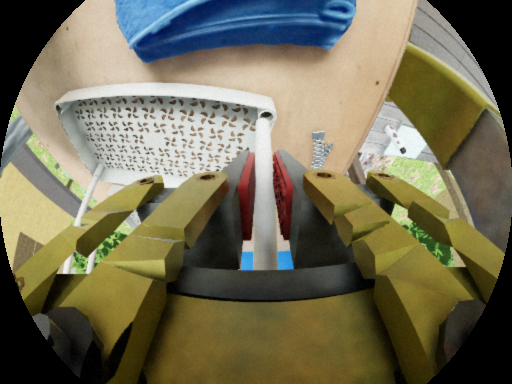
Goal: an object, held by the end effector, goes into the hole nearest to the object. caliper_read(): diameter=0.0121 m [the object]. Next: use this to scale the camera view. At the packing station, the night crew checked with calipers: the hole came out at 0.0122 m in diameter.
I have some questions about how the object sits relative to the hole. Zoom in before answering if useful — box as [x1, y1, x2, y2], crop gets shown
[210, 80, 310, 180]
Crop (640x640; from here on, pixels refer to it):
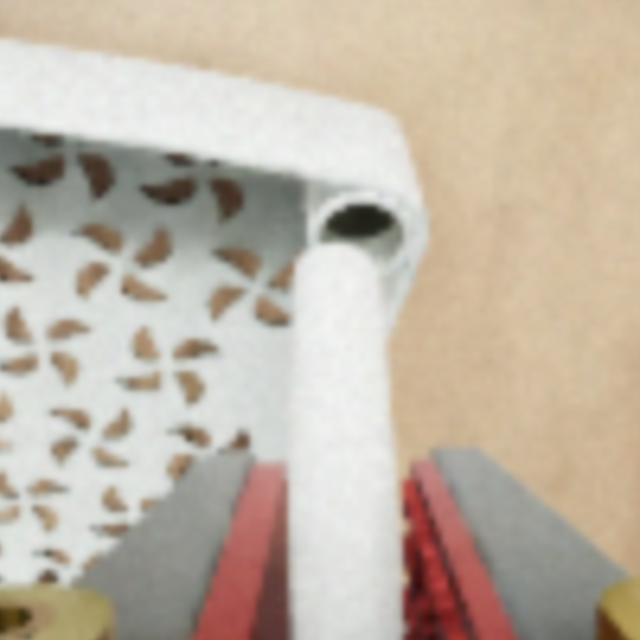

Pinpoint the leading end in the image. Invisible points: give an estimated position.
[336, 278]

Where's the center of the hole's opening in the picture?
[362, 239]

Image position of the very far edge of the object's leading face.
[339, 313]

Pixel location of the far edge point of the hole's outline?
[364, 272]

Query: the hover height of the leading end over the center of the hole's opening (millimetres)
9.7

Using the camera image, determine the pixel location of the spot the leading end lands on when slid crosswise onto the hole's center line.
[365, 276]

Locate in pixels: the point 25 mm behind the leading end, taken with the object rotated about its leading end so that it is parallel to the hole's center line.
[343, 393]

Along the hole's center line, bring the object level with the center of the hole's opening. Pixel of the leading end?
[333, 241]

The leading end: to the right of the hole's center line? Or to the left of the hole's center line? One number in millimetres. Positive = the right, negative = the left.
-4.2

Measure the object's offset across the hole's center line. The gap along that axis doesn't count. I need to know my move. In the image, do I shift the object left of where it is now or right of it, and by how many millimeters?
Right of it, 4.2 mm

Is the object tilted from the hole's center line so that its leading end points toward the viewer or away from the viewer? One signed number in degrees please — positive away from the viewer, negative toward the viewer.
4
